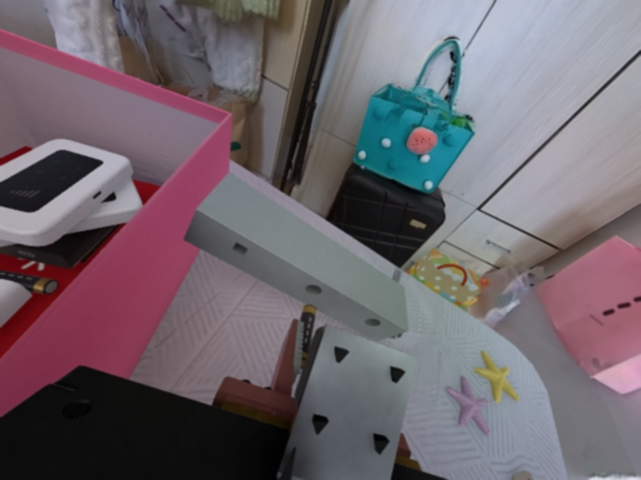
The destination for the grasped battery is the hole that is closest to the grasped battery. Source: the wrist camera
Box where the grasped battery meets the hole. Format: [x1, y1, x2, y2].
[260, 230, 380, 350]
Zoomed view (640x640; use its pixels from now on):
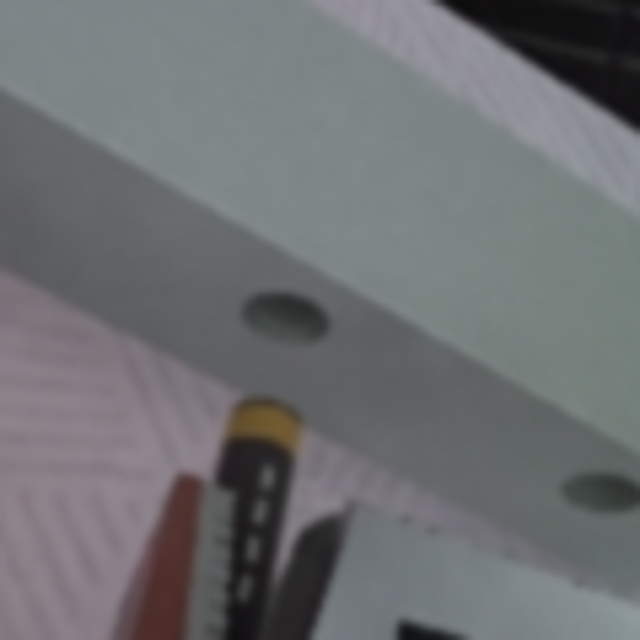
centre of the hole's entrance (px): (285, 319)
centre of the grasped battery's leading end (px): (266, 420)
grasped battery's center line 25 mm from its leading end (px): (229, 590)
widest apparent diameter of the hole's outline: 90 px
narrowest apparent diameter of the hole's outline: 50 px
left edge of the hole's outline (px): (241, 309)
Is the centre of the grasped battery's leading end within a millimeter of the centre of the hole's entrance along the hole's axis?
no
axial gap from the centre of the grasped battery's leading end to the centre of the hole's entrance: 19.7 mm
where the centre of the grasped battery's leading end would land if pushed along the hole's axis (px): (292, 301)
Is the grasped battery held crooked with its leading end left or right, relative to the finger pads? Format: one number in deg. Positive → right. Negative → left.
-1
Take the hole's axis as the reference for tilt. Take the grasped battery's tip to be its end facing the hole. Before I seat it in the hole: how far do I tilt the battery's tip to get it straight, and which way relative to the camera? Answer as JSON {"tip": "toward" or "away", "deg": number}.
{"tip": "toward", "deg": 7}
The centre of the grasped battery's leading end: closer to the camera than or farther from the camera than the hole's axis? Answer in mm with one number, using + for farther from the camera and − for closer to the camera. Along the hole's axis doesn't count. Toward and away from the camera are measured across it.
-5.0
